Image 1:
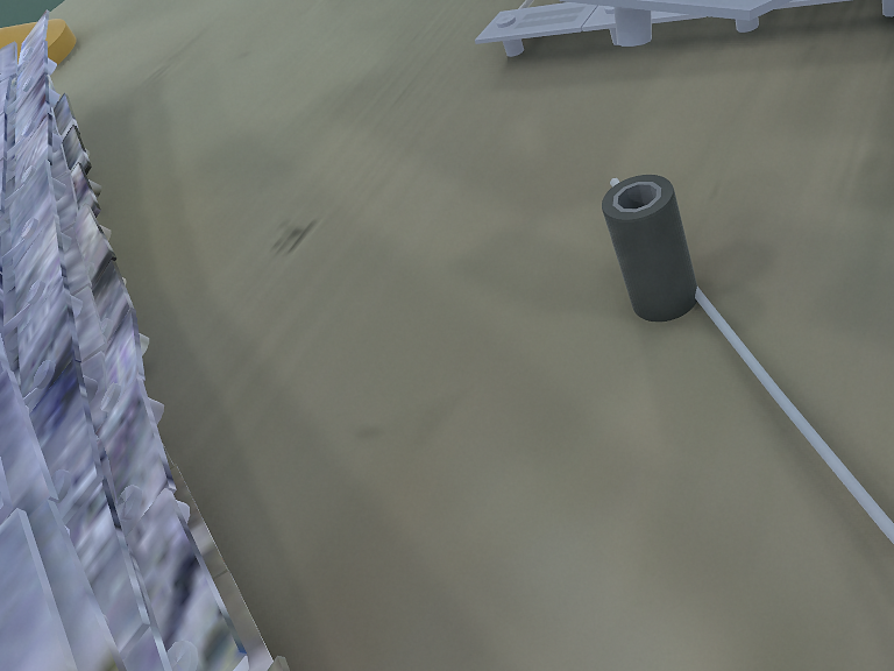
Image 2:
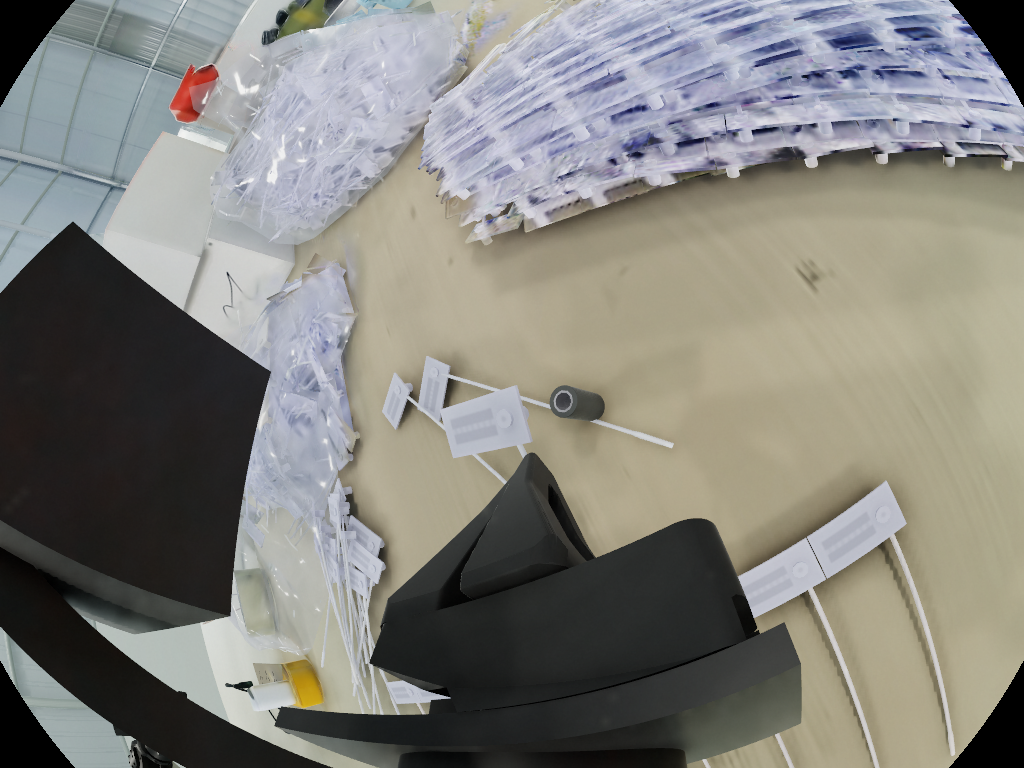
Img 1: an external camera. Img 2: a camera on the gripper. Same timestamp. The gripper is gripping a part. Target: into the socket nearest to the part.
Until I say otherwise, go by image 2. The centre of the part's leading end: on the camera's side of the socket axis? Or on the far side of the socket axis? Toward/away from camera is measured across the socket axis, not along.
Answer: Camera's side
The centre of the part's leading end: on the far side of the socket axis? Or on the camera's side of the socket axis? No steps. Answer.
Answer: Camera's side
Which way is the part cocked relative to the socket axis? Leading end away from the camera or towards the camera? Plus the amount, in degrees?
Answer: Away, 5.1°
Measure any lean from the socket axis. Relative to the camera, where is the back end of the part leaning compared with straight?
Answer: Toward the camera
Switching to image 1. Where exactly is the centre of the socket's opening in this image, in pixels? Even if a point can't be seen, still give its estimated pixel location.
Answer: (636, 196)
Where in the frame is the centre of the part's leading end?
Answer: (634, 40)
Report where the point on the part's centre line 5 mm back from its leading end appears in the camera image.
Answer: (632, 12)
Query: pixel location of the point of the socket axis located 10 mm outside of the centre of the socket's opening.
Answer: (625, 155)
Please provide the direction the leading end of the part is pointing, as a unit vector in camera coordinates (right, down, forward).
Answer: [0.17, 0.83, 0.54]
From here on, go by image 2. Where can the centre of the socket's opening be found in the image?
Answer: (563, 401)
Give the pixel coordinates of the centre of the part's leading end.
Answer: (522, 413)
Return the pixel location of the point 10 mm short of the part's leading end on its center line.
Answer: (506, 418)
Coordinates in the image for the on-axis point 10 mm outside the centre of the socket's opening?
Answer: (551, 398)
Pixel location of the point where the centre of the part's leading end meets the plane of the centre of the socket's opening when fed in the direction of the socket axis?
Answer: (562, 418)
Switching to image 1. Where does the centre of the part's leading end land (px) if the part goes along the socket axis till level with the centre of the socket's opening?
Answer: (667, 175)
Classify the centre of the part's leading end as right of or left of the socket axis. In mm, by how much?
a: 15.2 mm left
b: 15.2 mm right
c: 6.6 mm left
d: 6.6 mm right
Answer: d
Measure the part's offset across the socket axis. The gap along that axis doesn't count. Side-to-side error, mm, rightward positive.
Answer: 6.6 mm
